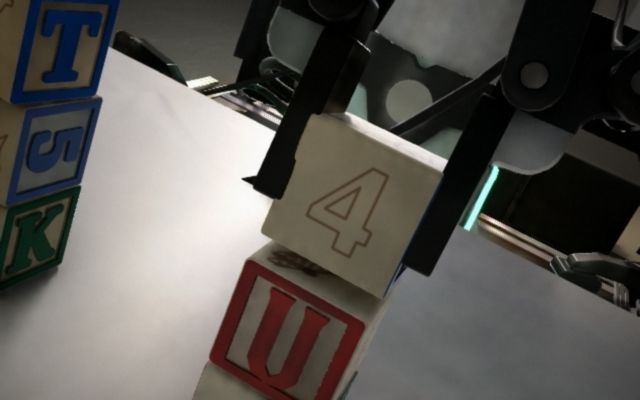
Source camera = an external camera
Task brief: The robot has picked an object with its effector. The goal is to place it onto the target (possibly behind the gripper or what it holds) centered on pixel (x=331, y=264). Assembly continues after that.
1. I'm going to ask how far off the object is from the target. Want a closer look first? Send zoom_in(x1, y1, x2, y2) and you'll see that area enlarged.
zoom_in(150, 30, 490, 370)
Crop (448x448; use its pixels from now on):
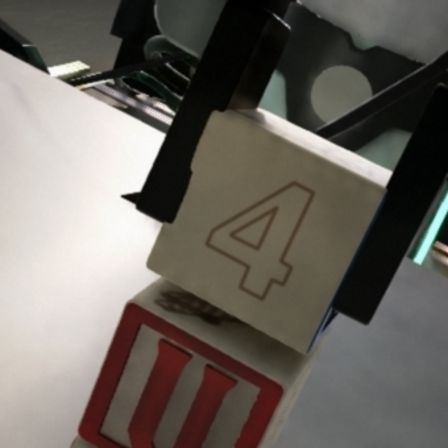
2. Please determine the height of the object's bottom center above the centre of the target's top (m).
0.003 m
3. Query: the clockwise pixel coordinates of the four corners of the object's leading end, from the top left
x=141, y=269, x=198, y=246, x=338, y=320, x=305, y=358
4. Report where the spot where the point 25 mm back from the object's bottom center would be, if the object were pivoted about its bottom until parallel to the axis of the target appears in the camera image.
x=302, y=169
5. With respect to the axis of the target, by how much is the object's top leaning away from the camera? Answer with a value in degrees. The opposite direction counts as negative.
9
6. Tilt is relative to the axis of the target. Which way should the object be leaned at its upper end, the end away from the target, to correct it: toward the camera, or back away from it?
Toward the camera
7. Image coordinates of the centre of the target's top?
x=238, y=308
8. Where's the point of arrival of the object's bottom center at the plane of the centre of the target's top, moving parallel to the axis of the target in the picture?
x=240, y=310
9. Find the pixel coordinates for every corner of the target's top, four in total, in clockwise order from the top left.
x=126, y=296, x=198, y=245, x=336, y=319, x=289, y=387
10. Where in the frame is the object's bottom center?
x=246, y=296
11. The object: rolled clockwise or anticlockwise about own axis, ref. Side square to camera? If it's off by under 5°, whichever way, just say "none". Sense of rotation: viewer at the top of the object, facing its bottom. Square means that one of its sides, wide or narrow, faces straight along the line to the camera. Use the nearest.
clockwise
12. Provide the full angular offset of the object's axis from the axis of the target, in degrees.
9°
